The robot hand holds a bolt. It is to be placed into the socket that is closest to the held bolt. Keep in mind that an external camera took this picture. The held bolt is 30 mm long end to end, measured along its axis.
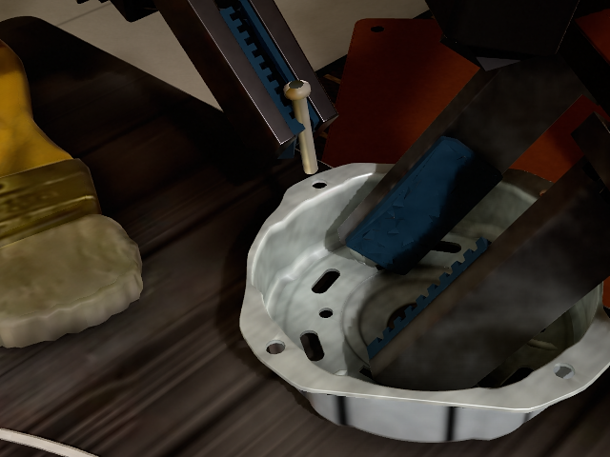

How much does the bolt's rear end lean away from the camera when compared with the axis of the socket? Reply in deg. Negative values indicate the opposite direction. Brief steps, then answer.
Lower end at x=311, y=171
30 mm back along its center line: x=296, y=85
If it were straight, that would be at x=304, y=81
The difference has a component of 2.9 px towards the camera
At about 1.84 px/mm, that's 2.9 / 1.84 = 1.6 mm
Its rear end leans asin(1.6 / 30) = 3° that way, so its lower end points away from the camera
Answer: -3

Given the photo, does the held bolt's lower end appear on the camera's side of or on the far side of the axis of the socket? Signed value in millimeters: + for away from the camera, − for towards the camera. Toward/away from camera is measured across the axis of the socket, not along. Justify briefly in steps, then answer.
Lower end at x=311, y=171, socket at x=319, y=183
Gap along the axis ≈ 2.9 mm
Pushed straight in, it lands at x=311, y=179
Its miss has a component of 5.1 px away from the camera
Scale that way ≈ 2.0 px/mm
Offset = 5.1 / 2.0 = 2.6 mm
Answer: 2.6

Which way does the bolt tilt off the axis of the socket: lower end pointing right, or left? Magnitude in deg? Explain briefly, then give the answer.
Lower end at x=311, y=171
30 mm back along its center line: x=296, y=85
If it were straight, that would be at x=304, y=81
The difference has a component of 8.6 px left
At about 3.7 px/mm, that's 8.6 / 3.7 = 2.3 mm
Its rear end leans asin(2.3 / 30) = 4° that way, so its lower end points right
Answer: 4° right

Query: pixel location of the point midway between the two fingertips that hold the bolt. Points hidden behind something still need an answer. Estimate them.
x=296, y=139

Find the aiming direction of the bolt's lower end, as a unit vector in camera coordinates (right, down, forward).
[0.14, 0.73, 0.67]

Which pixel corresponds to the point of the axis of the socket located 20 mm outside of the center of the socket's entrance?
x=315, y=126

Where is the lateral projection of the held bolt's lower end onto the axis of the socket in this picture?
x=318, y=175
